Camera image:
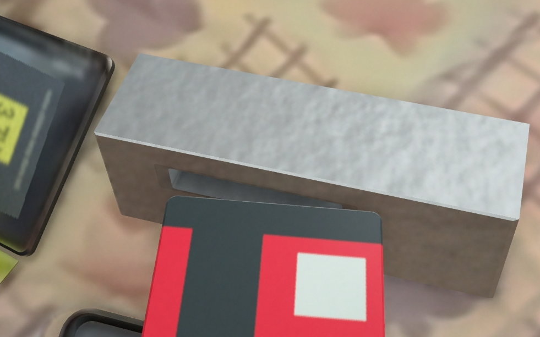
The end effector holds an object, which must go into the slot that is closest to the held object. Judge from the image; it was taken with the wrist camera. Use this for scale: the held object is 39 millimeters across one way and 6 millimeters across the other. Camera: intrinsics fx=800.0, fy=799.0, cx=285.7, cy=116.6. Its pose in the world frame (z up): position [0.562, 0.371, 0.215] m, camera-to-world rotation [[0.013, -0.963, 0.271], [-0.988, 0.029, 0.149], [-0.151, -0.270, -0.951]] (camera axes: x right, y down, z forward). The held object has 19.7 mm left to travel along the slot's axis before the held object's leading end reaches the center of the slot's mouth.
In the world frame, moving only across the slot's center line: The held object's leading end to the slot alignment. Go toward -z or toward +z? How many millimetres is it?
-z, 23.0 mm
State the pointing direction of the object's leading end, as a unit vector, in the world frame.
[0.91, 0.02, -0.42]
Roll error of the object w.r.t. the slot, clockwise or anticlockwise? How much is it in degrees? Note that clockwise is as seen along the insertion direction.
Clockwise, 5°
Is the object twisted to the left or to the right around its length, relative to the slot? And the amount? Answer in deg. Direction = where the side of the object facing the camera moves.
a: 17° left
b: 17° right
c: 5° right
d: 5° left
c
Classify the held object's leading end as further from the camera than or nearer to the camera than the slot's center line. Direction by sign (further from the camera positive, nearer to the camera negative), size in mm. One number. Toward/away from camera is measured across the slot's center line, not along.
-27.8
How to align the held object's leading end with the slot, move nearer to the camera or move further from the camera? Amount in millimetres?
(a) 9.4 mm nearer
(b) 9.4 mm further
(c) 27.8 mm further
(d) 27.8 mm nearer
c
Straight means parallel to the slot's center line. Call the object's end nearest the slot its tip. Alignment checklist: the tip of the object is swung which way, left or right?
left
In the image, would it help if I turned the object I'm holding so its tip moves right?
Yes
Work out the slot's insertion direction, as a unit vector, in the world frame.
[0.87, -0.20, -0.45]
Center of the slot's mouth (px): (254, 196)
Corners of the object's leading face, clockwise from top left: (168, 193), (381, 211), (376, 228), (169, 211)
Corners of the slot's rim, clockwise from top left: (167, 168), (342, 204), (341, 224), (172, 188)
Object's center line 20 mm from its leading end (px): (266, 311)
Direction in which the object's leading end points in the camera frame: [0.06, -0.76, 0.65]
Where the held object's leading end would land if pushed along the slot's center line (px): (302, 132)
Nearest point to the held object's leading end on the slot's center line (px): (226, 269)
